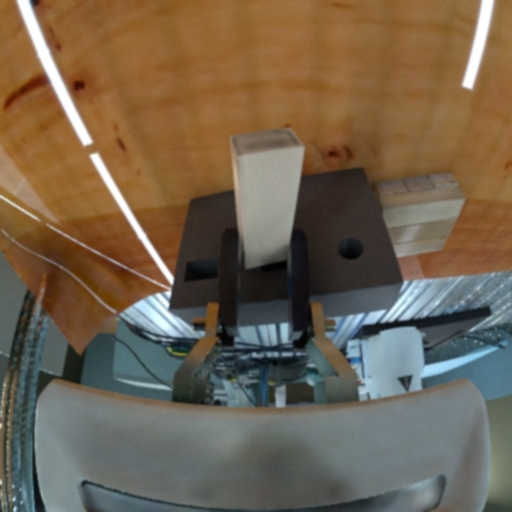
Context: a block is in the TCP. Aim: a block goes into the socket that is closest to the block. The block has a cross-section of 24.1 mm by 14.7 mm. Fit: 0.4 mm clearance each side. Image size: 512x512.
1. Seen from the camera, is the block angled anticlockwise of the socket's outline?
Yes
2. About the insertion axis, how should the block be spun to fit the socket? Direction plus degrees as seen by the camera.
CW 16°
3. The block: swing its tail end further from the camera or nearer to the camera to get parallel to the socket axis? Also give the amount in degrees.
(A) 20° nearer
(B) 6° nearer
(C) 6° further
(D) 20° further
C
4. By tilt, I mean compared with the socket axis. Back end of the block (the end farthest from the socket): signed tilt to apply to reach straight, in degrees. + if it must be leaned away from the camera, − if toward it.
6°
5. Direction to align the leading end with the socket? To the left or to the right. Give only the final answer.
Right
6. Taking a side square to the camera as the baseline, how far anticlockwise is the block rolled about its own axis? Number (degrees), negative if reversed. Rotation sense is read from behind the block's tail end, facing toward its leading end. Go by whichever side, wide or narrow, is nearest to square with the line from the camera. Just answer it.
18
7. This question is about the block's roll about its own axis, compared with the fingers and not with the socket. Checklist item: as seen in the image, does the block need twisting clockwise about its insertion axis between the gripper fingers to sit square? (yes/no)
Yes
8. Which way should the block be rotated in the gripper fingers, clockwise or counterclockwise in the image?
Clockwise
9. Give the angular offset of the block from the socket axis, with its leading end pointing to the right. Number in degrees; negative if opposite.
-14
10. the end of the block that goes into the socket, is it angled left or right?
left
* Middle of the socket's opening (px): (272, 259)
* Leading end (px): (263, 254)
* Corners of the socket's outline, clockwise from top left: (252, 252), (292, 246), (294, 268), (252, 273)
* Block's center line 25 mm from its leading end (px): (264, 226)
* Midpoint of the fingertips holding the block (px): (265, 239)
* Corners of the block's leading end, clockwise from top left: (239, 248), (279, 239), (287, 259), (245, 269)
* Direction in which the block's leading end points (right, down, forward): [0.00, 0.54, 0.84]
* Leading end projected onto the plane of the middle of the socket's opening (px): (266, 261)
